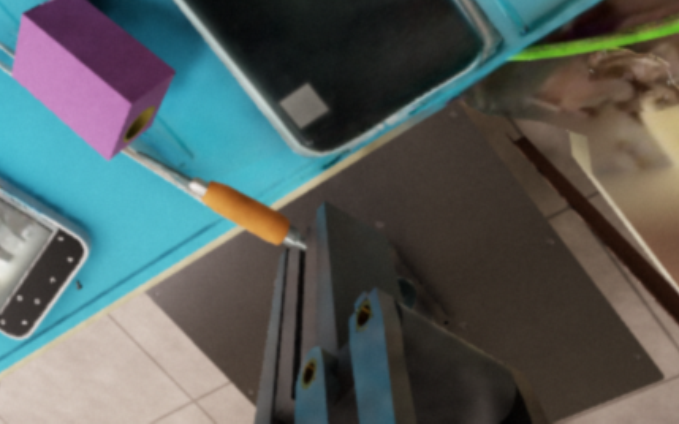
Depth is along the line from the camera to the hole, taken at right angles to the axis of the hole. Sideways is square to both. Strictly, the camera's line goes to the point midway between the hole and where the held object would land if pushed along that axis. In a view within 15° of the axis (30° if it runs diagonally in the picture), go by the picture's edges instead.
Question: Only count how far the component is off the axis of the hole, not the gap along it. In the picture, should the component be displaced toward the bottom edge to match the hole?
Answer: No
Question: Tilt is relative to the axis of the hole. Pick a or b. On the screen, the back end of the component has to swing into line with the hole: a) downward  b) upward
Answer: a
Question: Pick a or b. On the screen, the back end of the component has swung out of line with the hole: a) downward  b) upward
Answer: b
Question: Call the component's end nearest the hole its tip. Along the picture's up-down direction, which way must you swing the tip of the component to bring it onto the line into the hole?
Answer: Upward
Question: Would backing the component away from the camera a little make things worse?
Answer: No
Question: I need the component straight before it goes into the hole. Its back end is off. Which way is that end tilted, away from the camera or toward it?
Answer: Away from the camera.
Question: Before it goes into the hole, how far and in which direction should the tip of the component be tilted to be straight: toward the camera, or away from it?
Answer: 13.1° away from the camera
